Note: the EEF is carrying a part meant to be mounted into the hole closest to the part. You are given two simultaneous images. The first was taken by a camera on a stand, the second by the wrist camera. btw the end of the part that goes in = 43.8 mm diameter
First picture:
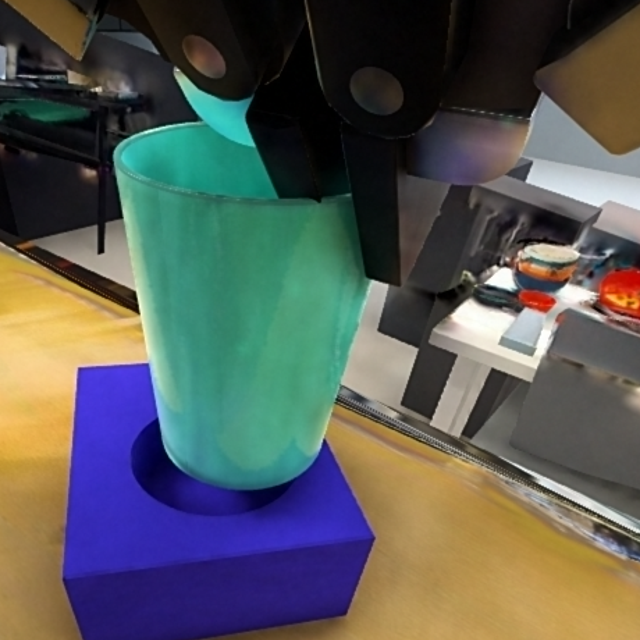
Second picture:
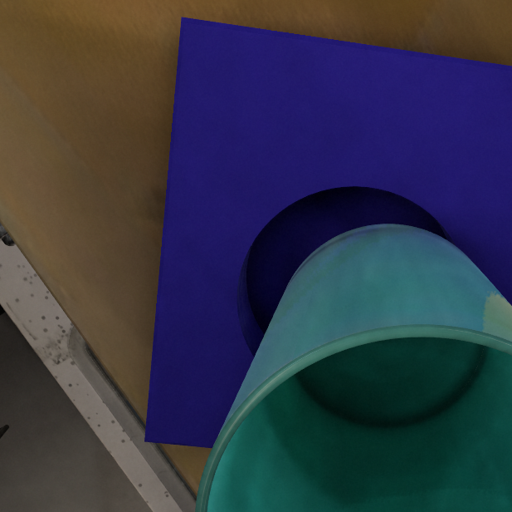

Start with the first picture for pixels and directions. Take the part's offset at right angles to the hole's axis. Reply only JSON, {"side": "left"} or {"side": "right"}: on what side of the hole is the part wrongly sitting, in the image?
{"side": "right"}
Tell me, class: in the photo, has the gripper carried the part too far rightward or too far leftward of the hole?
It has carried it too far rightward.
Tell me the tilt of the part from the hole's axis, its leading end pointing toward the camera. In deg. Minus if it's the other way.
-2
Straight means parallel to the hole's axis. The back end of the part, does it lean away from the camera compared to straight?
No
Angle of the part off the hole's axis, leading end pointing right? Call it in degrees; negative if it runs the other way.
1
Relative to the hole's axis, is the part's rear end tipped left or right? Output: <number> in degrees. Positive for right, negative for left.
-1
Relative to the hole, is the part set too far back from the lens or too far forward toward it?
Too far forward toward the lens, 1 mm.
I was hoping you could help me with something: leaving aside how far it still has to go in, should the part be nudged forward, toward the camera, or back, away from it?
back
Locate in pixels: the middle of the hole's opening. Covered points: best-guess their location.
x=215, y=452
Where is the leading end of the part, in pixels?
x=242, y=434
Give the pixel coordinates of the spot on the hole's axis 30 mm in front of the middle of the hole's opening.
x=217, y=357
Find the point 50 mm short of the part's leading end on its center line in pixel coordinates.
x=251, y=240
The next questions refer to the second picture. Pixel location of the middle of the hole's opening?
x=353, y=300
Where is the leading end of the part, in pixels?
x=386, y=328
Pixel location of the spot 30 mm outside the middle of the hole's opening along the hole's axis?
x=360, y=348
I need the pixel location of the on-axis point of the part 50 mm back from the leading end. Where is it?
x=405, y=453
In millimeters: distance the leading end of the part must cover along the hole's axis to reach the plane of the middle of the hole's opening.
8 mm
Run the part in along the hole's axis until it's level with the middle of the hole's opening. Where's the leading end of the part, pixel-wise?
x=384, y=316
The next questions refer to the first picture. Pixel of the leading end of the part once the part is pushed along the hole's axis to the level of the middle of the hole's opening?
x=240, y=456
